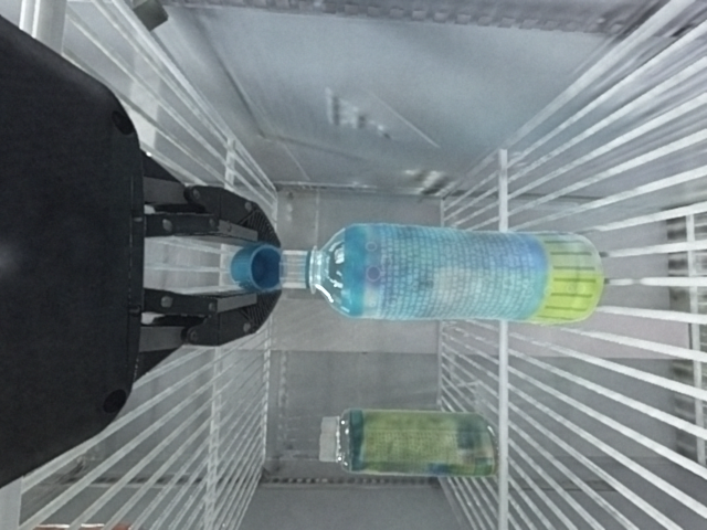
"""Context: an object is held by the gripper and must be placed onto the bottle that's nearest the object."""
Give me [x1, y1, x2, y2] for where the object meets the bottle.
[200, 200, 320, 320]
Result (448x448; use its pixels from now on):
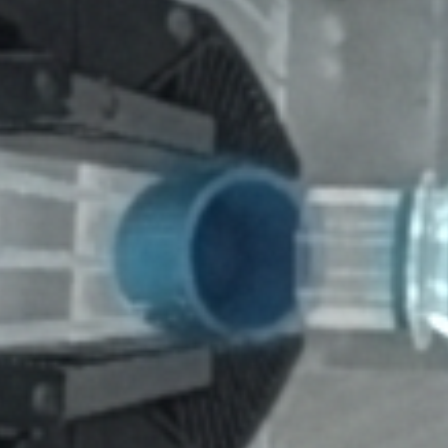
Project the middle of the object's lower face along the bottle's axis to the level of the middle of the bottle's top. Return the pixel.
(309, 257)
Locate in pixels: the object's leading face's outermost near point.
(179, 253)
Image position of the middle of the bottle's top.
(313, 256)
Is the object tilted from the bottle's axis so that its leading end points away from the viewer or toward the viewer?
toward
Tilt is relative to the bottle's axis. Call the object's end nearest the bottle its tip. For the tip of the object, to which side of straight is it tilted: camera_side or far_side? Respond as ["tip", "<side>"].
["tip", "camera_side"]
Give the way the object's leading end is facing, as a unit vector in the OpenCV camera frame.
[0.87, 0.00, -0.50]
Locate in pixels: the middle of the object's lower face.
(255, 255)
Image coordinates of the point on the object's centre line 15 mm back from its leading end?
(199, 254)
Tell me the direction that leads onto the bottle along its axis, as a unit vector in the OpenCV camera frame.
[1.00, 0.04, 0.04]
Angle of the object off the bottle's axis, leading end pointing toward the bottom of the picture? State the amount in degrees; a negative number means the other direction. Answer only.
-1
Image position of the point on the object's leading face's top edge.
(257, 167)
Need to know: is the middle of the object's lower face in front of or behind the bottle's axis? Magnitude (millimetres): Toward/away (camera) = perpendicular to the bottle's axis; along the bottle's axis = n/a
Hard to tell from this view: probably between 13.0 mm in front and 1.0 mm behind. A closer look or another angle would help.
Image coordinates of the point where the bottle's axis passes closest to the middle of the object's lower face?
(260, 254)
